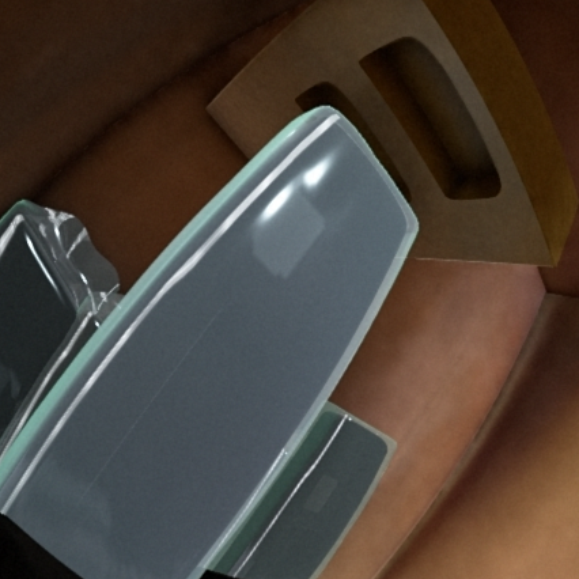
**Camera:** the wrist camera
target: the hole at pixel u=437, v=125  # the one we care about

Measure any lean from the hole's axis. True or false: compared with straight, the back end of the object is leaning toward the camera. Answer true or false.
true

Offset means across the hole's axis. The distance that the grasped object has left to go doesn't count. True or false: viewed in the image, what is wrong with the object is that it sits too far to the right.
False

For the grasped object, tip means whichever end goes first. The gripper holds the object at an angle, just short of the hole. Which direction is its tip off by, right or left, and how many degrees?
Left, 3 degrees

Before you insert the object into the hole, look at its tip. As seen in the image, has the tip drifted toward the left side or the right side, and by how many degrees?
The left side, 3 degrees

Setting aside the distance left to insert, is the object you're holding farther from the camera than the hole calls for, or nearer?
Farther

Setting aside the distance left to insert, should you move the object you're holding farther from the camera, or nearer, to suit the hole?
Nearer

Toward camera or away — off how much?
25 mm away from the camera.
